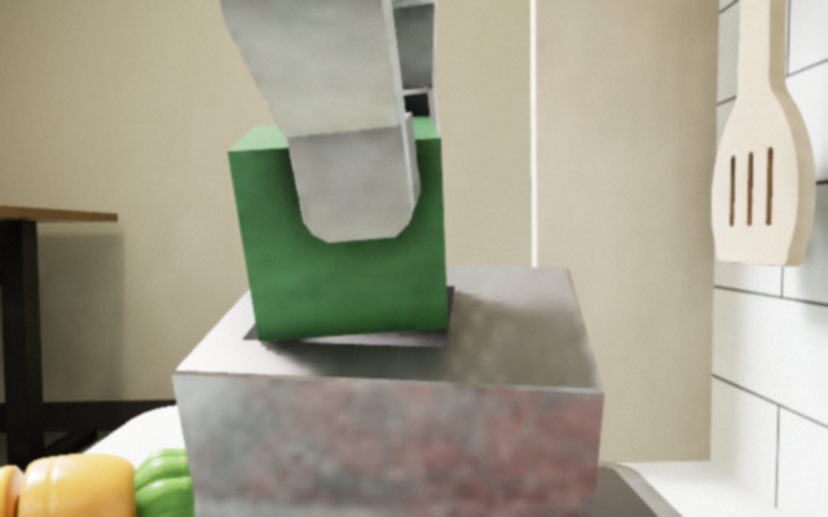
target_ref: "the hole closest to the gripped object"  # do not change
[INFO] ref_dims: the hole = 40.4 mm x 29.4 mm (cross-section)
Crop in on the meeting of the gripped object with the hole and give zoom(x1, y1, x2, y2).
zoom(210, 40, 570, 400)
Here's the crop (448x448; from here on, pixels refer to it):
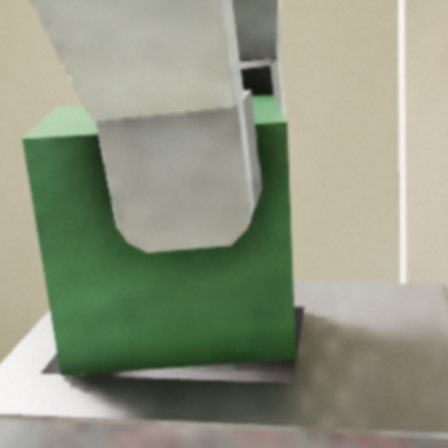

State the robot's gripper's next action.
Roll the gripped object 10° clockwise, as seen from its rear end. Then guide it straight in.

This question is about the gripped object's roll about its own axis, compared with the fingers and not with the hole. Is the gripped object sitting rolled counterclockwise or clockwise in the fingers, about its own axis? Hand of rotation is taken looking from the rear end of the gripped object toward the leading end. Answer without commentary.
Counterclockwise

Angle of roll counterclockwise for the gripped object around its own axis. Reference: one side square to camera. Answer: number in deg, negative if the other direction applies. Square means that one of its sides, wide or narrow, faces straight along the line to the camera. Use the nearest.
-4

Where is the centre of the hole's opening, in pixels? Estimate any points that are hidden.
(183, 337)

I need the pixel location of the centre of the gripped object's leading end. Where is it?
(181, 331)

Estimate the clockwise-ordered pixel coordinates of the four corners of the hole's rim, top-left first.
(96, 301), (304, 306), (292, 383), (39, 373)

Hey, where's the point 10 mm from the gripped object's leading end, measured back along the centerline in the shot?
(176, 278)

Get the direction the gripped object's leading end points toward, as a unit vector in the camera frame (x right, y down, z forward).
[0.05, 0.93, 0.37]

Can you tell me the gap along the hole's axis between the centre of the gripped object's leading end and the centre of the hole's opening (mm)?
1.1

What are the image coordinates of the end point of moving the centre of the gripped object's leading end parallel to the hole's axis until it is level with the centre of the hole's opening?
(181, 337)

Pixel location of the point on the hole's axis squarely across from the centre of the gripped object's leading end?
(182, 331)
